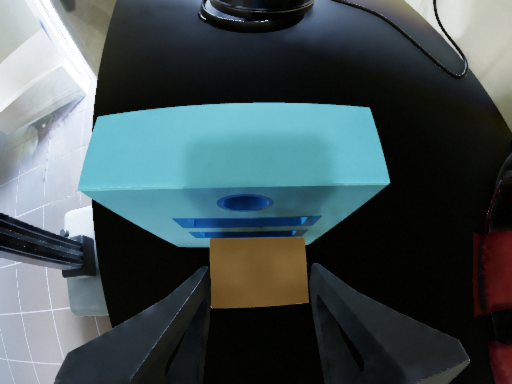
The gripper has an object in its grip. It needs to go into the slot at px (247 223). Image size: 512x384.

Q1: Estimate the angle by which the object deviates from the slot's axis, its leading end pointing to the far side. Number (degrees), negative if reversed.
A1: -1
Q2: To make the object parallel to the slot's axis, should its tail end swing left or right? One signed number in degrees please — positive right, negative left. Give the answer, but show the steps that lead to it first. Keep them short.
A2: Leading end at (256, 239)
30 mm back along its center line: (259, 297)
If it were straight, that would be at (258, 297)
The difference has a component of 0.8 px right
At about 2.01 px/mm, that's 0.8 / 2.01 = 0.4 mm
Its tail end leans asin(0.4 / 30) = 1° that way, so its leading end points left
Answer: -1
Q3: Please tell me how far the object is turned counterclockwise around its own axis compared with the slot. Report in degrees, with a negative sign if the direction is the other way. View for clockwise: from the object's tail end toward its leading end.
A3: -8
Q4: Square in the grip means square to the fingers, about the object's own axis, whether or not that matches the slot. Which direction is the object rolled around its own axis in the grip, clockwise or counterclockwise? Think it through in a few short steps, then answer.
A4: Across its leading end, its midline runs from (210, 239) to (301, 238)
Square in the fingers, that would run from (210, 241) to (302, 237)
So it's rolled about 9° clockwise
Answer: Clockwise
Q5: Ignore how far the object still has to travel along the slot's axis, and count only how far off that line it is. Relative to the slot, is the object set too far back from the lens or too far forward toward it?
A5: Too far back from the lens, 21.7 mm.
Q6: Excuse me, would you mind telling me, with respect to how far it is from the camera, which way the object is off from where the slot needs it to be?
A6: Too far from the camera
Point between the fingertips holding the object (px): (260, 276)
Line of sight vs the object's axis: 81°
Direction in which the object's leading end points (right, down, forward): [-0.04, -0.94, 0.34]
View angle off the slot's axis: 77°
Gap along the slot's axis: 3.9 mm
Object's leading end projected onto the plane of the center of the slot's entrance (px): (256, 232)
